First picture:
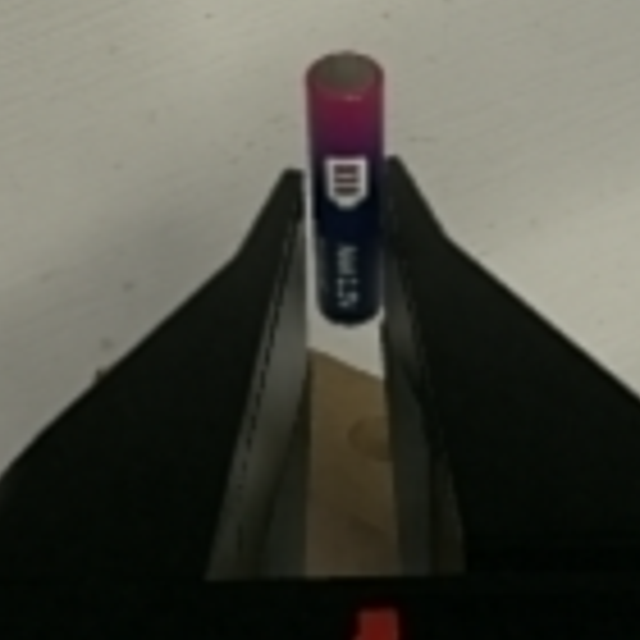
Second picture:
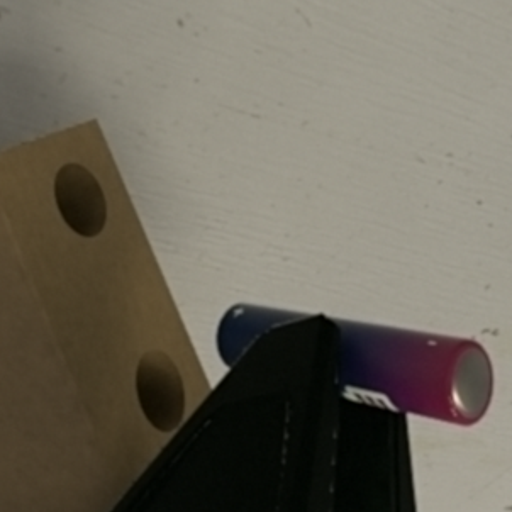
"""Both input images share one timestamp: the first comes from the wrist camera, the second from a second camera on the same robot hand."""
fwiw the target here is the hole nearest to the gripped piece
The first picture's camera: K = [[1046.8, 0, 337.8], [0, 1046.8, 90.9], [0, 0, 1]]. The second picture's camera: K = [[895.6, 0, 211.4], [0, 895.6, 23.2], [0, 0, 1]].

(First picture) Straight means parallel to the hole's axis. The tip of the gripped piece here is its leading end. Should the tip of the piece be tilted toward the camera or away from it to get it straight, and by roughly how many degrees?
Toward the camera, 26.4°
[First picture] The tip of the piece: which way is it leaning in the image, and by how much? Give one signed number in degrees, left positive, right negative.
-3.1°
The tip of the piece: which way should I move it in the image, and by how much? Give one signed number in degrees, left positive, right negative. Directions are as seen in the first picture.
3.1°
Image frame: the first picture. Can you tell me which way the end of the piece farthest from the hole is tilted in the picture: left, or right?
Left
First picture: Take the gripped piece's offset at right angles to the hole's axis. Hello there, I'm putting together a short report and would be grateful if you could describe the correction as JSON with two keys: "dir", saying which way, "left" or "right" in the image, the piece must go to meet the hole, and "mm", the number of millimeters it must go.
{"dir": "right", "mm": 7.9}
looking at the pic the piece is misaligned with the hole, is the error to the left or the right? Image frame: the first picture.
to the left
